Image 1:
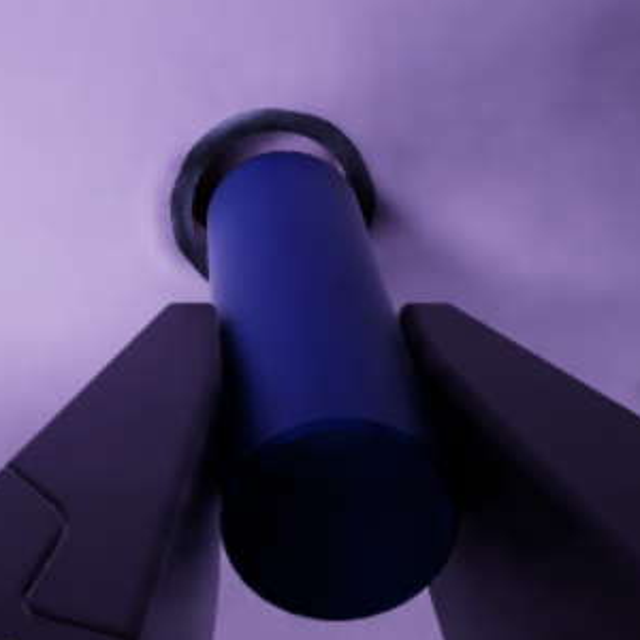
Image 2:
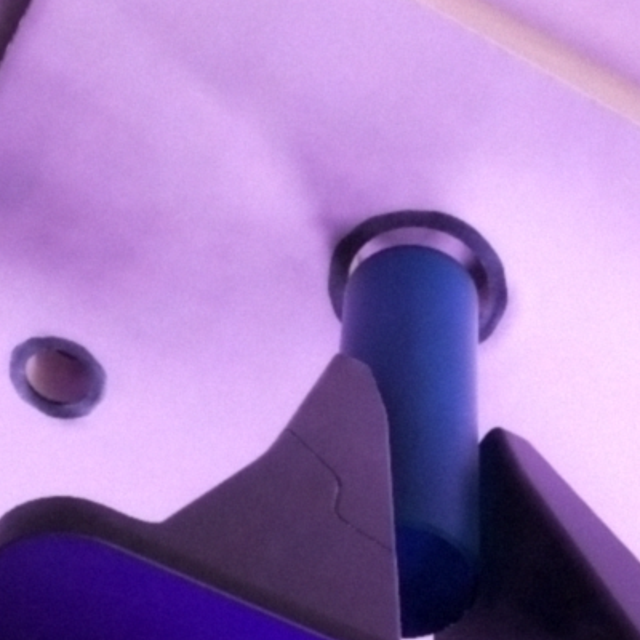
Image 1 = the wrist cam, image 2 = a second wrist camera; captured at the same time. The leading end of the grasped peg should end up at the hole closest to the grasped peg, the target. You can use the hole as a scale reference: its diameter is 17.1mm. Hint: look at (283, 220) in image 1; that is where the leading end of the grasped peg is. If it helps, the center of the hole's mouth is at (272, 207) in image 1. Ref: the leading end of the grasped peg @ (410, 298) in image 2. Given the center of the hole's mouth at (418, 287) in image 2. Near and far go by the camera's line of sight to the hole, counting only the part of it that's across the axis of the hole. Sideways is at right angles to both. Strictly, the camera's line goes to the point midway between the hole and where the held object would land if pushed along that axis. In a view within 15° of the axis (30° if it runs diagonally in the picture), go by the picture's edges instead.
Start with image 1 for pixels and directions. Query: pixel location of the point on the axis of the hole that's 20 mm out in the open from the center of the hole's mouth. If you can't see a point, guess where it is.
(303, 291)
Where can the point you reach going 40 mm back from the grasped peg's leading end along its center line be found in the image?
(324, 443)
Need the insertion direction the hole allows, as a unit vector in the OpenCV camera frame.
[-0.06, -0.26, 0.96]
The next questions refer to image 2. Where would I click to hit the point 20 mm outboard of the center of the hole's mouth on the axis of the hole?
(400, 384)
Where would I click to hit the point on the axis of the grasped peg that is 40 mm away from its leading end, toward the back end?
(400, 519)
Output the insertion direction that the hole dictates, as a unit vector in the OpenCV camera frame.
[0.14, -0.54, 0.83]
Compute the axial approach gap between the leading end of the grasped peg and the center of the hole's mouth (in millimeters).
3.1 mm
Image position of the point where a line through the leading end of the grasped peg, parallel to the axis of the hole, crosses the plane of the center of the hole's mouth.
(413, 284)
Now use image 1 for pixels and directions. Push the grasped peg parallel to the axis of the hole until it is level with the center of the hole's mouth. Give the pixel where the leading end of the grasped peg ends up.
(278, 209)
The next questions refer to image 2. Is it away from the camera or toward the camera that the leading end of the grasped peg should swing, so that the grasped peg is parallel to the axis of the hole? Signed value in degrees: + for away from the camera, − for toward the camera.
0
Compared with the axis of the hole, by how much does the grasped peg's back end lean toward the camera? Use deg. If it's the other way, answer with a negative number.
0
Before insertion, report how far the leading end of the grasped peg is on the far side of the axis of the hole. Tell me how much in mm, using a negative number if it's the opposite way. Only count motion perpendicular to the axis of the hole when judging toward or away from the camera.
-0.4
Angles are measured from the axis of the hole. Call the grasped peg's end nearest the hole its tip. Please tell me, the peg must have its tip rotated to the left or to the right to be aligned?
To the right.
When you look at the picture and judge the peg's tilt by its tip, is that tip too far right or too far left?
The tip is too far left.
